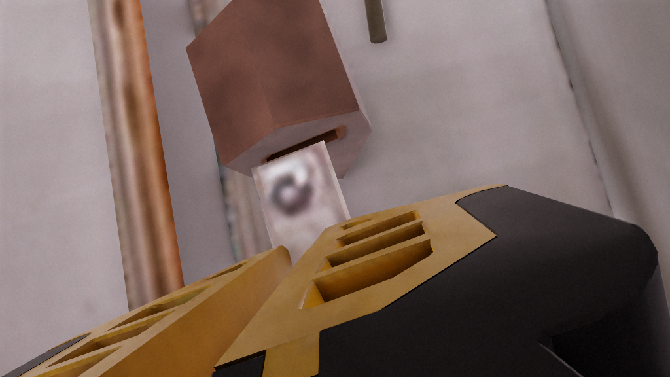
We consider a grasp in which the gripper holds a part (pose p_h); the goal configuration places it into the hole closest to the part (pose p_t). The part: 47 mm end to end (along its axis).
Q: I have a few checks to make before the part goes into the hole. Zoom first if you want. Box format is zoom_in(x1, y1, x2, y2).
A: zoom_in(190, 60, 410, 280)
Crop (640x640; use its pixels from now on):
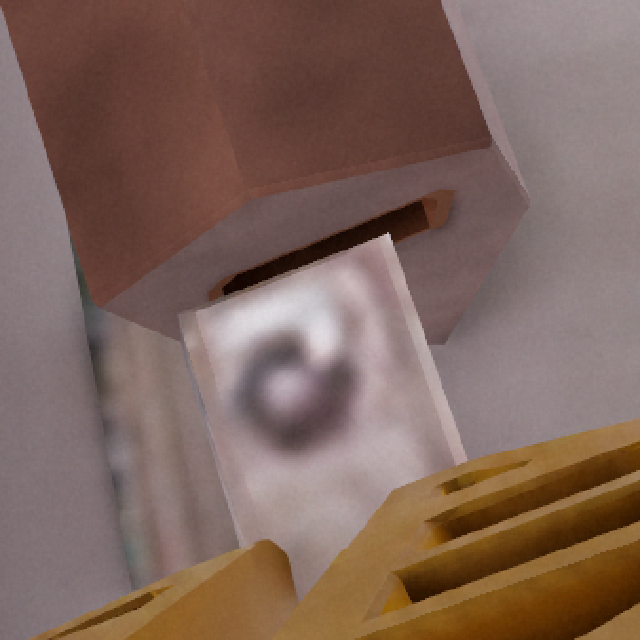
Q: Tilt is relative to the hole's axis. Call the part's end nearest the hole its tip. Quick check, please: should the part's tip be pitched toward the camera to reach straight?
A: Yes
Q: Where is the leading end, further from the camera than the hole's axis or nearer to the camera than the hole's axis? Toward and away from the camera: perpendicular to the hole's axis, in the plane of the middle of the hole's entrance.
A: Nearer
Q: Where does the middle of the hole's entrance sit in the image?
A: [325, 255]
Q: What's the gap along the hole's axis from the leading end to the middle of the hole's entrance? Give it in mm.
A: 3.9 mm
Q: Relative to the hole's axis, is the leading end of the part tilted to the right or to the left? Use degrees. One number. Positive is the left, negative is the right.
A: -1
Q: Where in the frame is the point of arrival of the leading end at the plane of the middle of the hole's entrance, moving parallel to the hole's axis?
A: [258, 227]
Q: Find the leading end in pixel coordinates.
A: [277, 282]
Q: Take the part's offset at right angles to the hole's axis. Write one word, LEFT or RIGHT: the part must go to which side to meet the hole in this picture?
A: RIGHT
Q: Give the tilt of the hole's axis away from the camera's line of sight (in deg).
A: 73°
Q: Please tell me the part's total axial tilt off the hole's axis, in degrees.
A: 4°
